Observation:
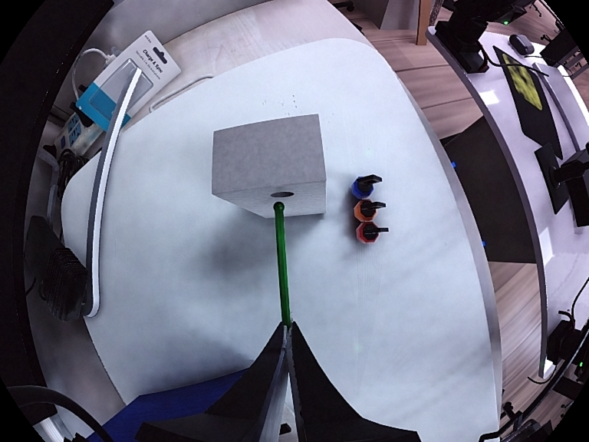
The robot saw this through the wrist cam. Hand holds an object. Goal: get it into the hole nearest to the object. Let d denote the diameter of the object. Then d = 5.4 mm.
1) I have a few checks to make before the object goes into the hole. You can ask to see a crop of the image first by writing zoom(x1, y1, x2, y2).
zoom(230, 170, 330, 270)
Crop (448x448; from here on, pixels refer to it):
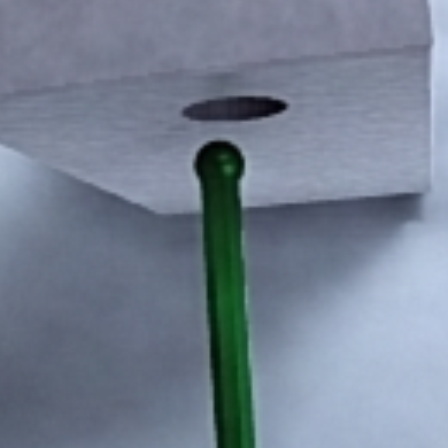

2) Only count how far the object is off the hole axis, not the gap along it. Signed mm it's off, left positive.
1.9 mm

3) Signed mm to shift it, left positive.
-1.9 mm

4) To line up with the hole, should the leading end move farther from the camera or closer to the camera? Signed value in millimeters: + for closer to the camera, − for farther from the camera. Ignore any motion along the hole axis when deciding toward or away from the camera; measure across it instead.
+3.8

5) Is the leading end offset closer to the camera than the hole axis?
No

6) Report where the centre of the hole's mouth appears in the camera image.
(234, 109)

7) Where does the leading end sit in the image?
(218, 140)

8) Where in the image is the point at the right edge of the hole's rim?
(288, 106)

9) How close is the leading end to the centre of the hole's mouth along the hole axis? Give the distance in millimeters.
2.3 mm

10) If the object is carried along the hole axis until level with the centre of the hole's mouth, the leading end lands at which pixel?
(216, 119)

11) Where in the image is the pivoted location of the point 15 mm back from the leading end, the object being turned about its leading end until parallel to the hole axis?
(227, 281)
